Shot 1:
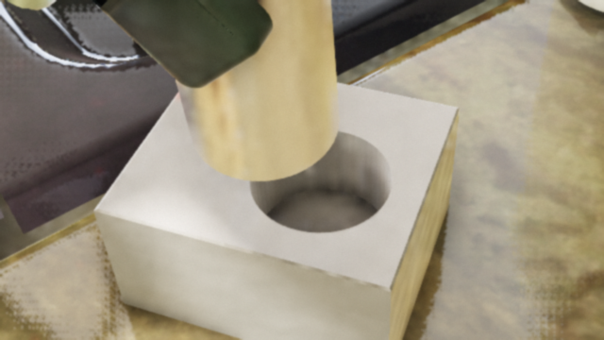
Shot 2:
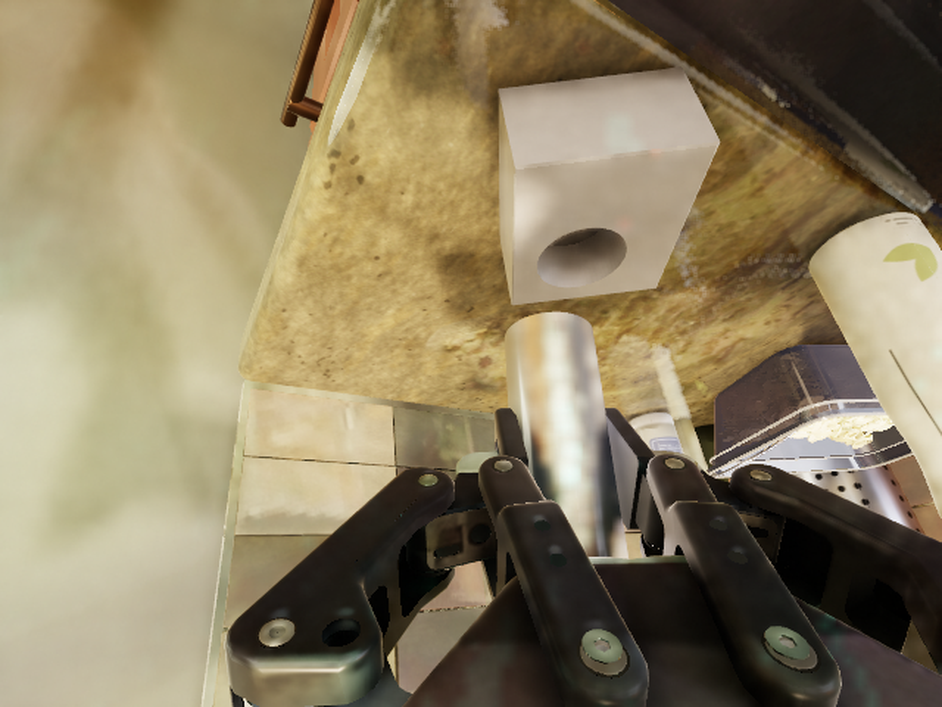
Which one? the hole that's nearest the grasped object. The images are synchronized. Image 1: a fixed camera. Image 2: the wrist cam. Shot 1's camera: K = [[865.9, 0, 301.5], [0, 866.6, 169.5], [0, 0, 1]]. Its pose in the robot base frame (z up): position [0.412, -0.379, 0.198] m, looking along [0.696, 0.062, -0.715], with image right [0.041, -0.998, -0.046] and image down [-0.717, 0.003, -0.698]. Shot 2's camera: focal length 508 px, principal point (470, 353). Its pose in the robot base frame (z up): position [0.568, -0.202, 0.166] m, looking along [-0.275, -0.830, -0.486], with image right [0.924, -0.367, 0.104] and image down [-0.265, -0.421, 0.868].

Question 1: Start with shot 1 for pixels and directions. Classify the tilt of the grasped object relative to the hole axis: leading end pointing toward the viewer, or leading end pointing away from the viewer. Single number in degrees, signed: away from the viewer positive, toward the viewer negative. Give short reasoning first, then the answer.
Leading end at (265, 124)
10 mm back along its center line: (260, 91)
If it were straight, that would be at (261, 88)
The difference has a component of 2.7 px toward the viewer
At about 3.22 px/mm, that's 2.7 / 3.22 = 0.8 mm
Its back end leans asin(0.8 / 10) = 5° that way, so its leading end points away from the viewer
So: 5
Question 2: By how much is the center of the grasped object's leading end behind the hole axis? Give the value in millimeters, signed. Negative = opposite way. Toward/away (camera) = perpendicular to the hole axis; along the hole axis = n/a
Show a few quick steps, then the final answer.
Shot 1: leading end at (265, 124), hole at (320, 178)
Shot 2: leading end at (548, 334), hole at (581, 260)
Let g be the gap along the axis, d the offset away from shot 1's camera, and s the offset to the right in shot 1
s ≈ -11.8 mm
In shot 1 it looks 11.7 mm out along the axis: 0.69 g + 0.72 d + 0.03 s = 11.7
In shot 2 it looks -17.9 mm across the axis (right is positive): 0.99 d + 0.13 s = -17.9
Solving: g = 34.7 mm, d = -16.5 mm
So: -16.5
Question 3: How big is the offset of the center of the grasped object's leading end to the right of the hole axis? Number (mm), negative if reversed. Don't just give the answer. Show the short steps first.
Leading end at (265, 124), hole at (320, 178)
Gap along the axis ≈ 34.7 mm
Pushed straight in, it lands at (276, 231)
Its miss has a component of 48.1 px to the left
Scale that way ≈ 4.07 px/mm
Offset = 48.1 / 4.07 = 11.8 mm
So: -11.8
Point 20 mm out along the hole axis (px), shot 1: (318, 119)
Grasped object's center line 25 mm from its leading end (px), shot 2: (554, 399)
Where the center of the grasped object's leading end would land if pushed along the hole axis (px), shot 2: (532, 259)
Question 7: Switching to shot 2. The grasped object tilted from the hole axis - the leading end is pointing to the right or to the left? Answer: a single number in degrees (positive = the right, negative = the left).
5
